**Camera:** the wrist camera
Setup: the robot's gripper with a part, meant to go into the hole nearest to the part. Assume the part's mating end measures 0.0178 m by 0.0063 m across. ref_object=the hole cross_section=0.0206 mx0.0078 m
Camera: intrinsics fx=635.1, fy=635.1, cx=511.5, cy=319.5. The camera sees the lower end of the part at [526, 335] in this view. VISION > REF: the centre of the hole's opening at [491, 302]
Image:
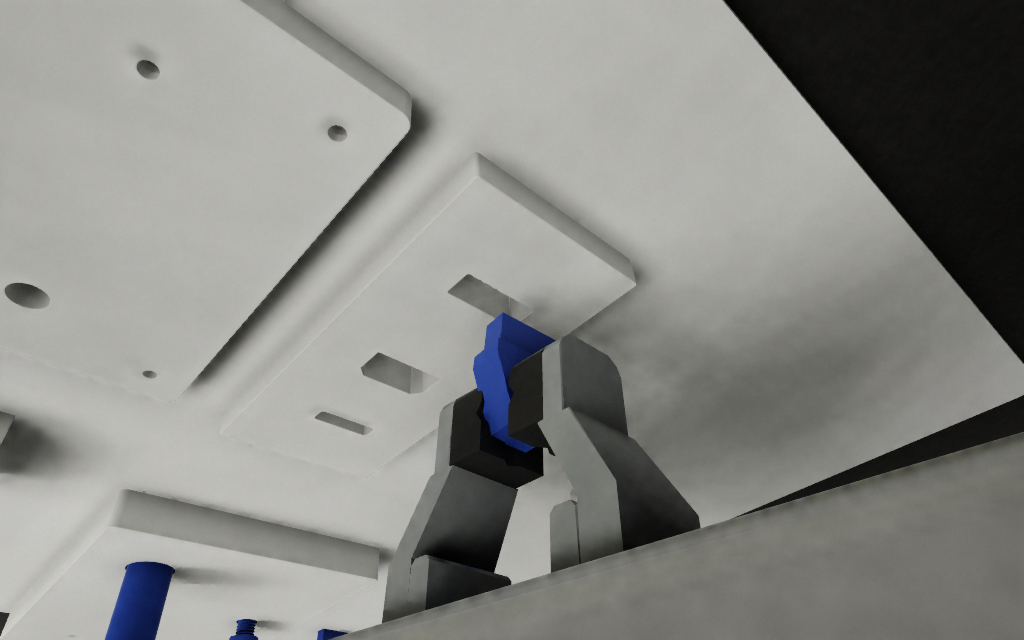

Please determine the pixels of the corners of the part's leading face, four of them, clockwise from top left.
[486, 326], [502, 312], [565, 345], [548, 358]

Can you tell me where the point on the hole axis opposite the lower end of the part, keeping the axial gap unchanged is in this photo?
[494, 336]

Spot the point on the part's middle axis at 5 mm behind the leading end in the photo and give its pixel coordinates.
[525, 353]

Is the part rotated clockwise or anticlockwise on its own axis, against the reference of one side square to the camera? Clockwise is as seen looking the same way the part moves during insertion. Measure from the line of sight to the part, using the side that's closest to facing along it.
Clockwise

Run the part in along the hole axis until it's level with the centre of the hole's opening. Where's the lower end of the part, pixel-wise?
[522, 301]

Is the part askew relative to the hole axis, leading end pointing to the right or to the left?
Right

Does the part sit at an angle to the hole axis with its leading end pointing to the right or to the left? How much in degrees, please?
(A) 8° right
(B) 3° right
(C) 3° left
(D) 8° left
A

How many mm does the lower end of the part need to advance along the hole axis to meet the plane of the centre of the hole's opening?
10.6 mm

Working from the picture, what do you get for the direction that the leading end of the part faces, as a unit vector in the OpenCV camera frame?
[0.06, -0.76, 0.65]

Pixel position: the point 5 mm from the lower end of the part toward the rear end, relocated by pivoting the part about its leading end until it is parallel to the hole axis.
[528, 353]

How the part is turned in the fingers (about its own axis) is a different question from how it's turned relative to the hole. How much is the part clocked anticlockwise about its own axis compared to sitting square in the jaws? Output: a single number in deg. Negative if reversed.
6

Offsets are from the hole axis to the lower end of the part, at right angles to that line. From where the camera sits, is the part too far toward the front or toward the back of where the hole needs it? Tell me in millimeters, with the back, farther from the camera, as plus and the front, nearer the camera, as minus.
+1.0 mm

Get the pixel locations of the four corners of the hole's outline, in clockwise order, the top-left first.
[446, 292], [468, 273], [533, 310], [512, 327]

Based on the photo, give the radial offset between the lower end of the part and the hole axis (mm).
7.3
